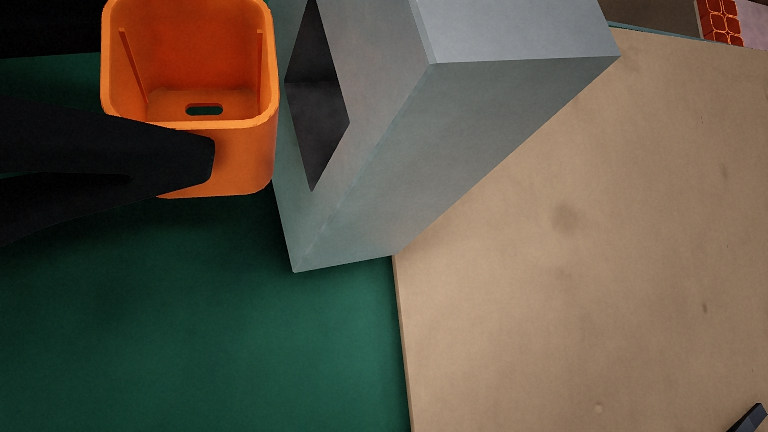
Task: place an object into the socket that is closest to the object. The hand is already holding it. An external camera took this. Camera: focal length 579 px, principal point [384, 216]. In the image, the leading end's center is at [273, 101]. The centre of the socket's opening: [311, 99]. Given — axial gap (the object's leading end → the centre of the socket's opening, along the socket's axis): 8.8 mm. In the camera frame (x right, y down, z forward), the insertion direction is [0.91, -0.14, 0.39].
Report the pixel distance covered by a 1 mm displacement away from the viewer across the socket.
1.3

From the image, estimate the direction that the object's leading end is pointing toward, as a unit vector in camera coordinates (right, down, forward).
[0.97, -0.06, 0.25]

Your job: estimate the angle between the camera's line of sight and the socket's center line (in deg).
73

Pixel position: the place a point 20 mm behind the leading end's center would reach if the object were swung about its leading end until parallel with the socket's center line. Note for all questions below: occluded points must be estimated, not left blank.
[180, 107]

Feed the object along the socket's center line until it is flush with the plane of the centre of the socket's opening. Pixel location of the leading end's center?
[311, 99]

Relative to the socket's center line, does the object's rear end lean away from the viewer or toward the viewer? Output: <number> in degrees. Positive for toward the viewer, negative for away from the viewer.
-9

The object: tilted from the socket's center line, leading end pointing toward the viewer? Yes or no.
Yes

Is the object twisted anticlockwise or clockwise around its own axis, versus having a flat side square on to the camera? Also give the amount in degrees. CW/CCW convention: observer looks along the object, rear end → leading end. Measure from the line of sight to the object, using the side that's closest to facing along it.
31° anticlockwise

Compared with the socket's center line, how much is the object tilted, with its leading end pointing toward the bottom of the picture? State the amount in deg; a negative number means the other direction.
3

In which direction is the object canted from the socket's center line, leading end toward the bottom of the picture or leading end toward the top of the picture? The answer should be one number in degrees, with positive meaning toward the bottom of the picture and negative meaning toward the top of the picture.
3

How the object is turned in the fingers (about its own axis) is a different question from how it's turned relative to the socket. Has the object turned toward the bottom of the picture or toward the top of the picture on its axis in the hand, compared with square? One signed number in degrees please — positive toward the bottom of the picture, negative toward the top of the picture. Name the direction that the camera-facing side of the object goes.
0

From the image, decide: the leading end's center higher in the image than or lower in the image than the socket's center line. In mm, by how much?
0.0 mm
